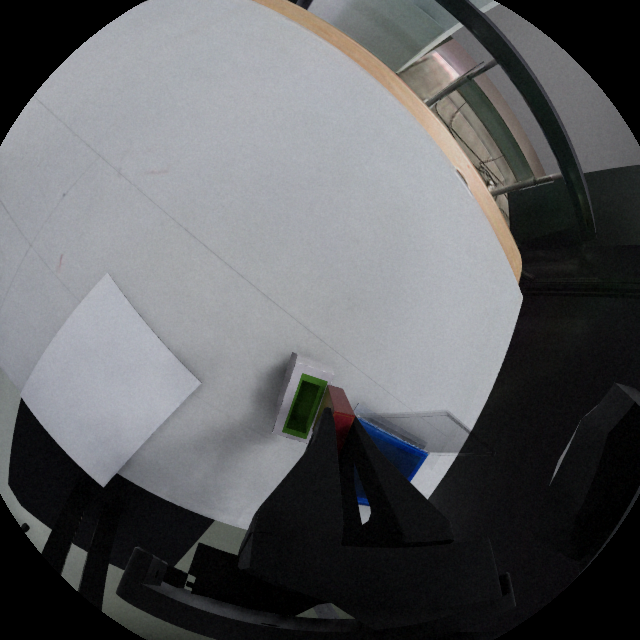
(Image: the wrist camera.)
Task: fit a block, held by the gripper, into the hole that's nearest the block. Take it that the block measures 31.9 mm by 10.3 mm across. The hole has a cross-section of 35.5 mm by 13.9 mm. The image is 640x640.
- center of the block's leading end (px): (327, 408)
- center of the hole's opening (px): (304, 407)
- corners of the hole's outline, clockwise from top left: (302, 380), (323, 386), (305, 433), (286, 427)
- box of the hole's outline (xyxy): [286, 380, 323, 433]
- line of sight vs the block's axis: 23°
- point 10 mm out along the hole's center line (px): (303, 413)
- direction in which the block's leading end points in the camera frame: [-0.05, -0.04, 1.00]
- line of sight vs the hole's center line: 21°
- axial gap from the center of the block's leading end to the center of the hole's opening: 4.7 mm
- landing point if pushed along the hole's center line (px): (326, 406)
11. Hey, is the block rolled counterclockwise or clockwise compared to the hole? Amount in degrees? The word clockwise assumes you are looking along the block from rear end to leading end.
counterclockwise, 2°
